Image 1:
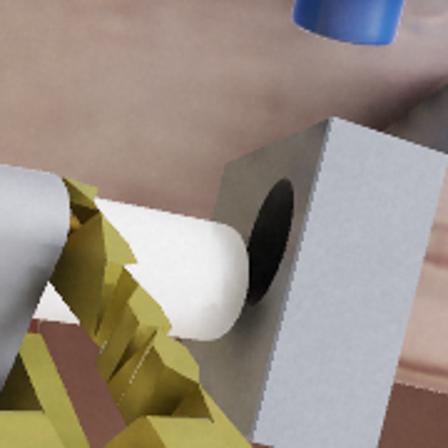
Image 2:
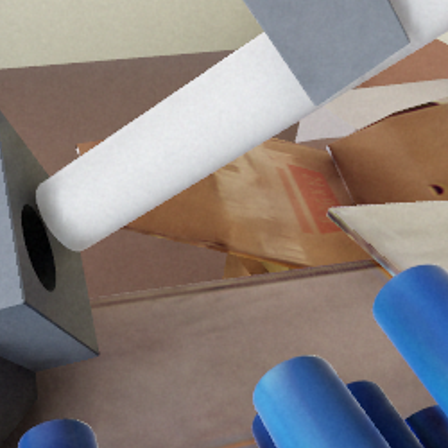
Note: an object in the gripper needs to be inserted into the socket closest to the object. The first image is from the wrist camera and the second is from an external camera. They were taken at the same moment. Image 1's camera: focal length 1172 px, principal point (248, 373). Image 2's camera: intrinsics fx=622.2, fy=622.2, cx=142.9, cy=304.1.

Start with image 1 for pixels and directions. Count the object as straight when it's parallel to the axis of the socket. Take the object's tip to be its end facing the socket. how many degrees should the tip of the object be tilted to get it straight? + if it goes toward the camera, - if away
+20°
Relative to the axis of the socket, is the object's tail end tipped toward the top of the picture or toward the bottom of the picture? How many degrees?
Down, 4°
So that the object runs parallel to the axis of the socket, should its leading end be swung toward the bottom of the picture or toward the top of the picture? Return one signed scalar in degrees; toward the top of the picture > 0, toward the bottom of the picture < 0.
-4
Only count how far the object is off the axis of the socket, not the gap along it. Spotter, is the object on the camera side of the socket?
No
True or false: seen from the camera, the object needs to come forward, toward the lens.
True
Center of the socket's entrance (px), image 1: (266, 242)
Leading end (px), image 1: (217, 283)
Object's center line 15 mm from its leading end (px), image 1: (153, 272)
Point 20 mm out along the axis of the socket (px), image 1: (171, 214)
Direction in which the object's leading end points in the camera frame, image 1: [0.80, 0.09, 0.59]
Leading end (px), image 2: (60, 218)
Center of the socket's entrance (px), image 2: (39, 248)
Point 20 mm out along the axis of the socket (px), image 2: (105, 229)
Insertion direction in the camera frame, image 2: [-0.96, 0.25, 0.13]
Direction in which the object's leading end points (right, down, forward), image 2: [-0.81, 0.43, 0.39]
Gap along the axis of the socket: 6.5 mm
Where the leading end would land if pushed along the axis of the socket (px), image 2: (40, 224)
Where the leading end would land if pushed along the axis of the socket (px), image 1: (247, 291)
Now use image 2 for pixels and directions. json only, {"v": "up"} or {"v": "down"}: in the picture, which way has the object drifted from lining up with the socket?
{"v": "up"}
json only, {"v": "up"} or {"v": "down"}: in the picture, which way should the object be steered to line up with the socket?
{"v": "down"}
